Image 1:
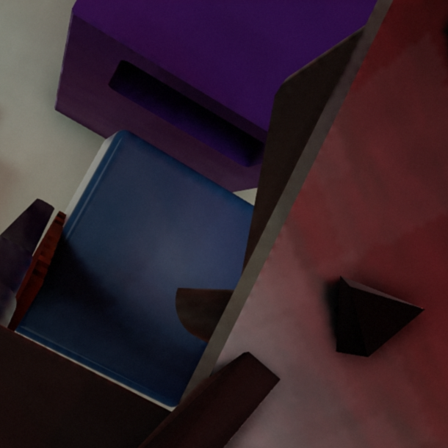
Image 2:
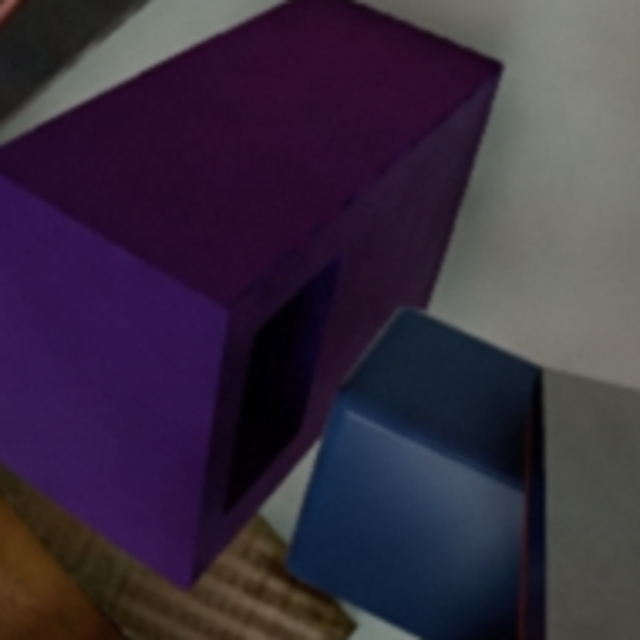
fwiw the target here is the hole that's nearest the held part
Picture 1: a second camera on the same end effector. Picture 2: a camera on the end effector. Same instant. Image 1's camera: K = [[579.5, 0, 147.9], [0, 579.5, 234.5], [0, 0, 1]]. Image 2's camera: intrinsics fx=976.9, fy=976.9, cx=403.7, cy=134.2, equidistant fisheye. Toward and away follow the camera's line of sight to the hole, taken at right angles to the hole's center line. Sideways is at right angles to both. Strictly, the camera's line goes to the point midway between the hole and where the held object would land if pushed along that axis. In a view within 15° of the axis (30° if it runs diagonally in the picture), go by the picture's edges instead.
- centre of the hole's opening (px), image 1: (191, 119)
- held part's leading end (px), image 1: (192, 171)
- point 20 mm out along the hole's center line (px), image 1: (149, 198)
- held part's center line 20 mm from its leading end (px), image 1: (146, 255)
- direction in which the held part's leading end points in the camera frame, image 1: [0.48, -0.87, 0.03]
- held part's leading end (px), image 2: (331, 437)
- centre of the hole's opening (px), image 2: (280, 390)
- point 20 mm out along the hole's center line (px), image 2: (403, 457)
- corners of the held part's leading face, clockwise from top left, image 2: (393, 298), (335, 476), (274, 563), (325, 385)
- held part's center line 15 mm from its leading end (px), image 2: (434, 488)
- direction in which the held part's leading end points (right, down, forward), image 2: [-0.89, -0.39, 0.23]
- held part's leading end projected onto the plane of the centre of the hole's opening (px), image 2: (258, 396)
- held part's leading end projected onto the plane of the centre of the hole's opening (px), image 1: (217, 123)

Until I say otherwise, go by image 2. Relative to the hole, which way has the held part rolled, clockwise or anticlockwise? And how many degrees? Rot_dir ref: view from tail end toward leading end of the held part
2.1° clockwise

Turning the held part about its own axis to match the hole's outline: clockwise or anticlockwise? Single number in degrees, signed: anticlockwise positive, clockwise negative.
+2.1

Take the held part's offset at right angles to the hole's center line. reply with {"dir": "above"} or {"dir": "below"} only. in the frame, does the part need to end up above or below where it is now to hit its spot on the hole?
{"dir": "above"}

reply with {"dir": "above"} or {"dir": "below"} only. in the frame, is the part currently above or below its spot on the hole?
{"dir": "below"}

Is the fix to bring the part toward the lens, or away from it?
Away from the lens, 7.9 mm.

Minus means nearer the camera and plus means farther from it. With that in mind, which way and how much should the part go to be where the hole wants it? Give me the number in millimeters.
+7.9 mm

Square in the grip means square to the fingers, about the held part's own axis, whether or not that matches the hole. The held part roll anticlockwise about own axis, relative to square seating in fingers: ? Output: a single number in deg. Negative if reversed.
-1.8

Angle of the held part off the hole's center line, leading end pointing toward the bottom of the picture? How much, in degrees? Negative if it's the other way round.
+2.0

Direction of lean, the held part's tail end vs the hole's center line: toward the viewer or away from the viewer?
away

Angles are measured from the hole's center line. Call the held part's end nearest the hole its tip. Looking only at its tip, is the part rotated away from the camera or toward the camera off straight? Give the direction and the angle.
Toward the camera, 2.6°

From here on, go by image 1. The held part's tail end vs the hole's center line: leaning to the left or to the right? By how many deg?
1.2° left

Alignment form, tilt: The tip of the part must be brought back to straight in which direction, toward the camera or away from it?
The tip must be brought back 3.0° away from the camera.

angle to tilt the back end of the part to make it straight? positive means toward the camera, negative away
+3.0°
